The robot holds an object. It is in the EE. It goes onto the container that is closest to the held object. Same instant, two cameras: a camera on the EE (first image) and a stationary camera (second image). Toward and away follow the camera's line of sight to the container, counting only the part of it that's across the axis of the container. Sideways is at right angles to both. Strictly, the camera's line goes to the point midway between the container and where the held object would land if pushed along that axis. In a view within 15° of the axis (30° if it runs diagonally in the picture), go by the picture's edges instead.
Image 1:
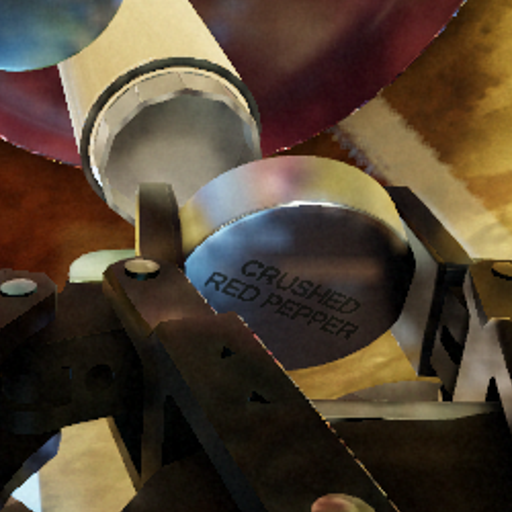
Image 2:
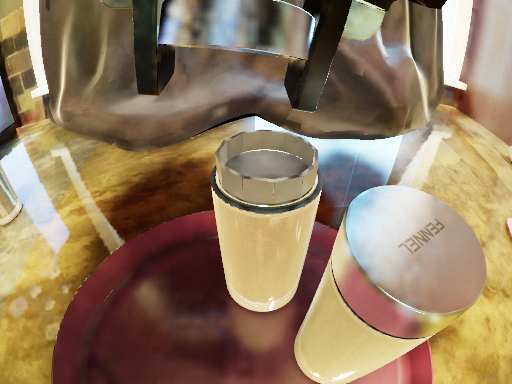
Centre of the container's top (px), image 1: (180, 165)
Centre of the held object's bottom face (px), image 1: (281, 247)
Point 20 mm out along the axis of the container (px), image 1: (202, 214)
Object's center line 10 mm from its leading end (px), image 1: (290, 285)
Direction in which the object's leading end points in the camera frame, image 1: [-0.01, -0.65, 0.76]
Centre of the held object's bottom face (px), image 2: (233, 49)
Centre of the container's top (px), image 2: (267, 150)
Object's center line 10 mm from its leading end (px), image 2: (237, 17)
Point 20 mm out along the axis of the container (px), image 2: (269, 97)
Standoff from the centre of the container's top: 36.1 mm
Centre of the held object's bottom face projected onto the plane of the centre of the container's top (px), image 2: (236, 154)
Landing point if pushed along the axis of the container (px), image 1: (230, 153)

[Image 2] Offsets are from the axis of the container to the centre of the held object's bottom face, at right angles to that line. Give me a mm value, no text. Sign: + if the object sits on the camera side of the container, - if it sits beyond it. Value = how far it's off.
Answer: 2.7

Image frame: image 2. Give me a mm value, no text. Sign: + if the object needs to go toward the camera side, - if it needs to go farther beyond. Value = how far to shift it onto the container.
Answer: -2.7

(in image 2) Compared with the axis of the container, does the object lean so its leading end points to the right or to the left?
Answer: Left

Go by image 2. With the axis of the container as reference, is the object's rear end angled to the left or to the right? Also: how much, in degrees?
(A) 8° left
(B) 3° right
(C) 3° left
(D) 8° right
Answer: D

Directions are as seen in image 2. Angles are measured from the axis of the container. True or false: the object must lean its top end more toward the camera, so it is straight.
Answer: True

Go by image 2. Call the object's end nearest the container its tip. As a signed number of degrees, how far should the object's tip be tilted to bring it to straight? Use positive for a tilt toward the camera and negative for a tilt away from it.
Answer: -8°
